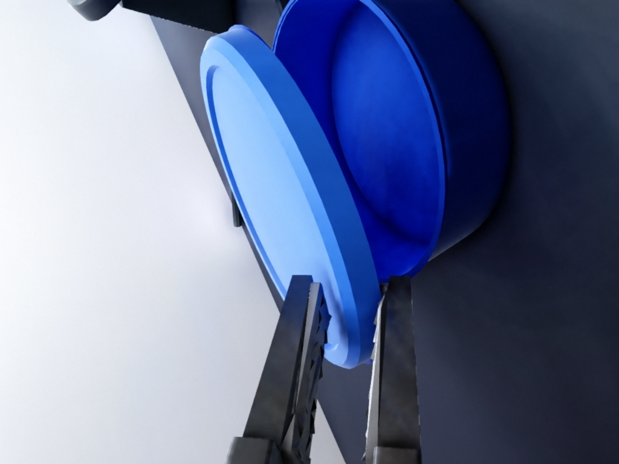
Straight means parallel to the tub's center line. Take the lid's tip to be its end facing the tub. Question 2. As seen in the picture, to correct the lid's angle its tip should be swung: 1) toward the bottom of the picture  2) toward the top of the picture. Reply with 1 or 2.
1

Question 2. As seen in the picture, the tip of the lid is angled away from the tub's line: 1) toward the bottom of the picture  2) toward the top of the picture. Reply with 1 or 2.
2

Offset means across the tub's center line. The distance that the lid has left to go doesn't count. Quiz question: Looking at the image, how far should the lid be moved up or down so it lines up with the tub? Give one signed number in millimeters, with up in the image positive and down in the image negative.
+12.7 mm

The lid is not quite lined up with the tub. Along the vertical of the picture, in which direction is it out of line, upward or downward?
Downward

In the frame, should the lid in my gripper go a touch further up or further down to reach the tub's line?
up

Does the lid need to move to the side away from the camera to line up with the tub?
Yes

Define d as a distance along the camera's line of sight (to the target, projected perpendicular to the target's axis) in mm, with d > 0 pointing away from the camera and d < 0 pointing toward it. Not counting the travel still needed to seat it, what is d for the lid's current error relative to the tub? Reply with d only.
-5.9

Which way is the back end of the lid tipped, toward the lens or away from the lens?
Away from the lens
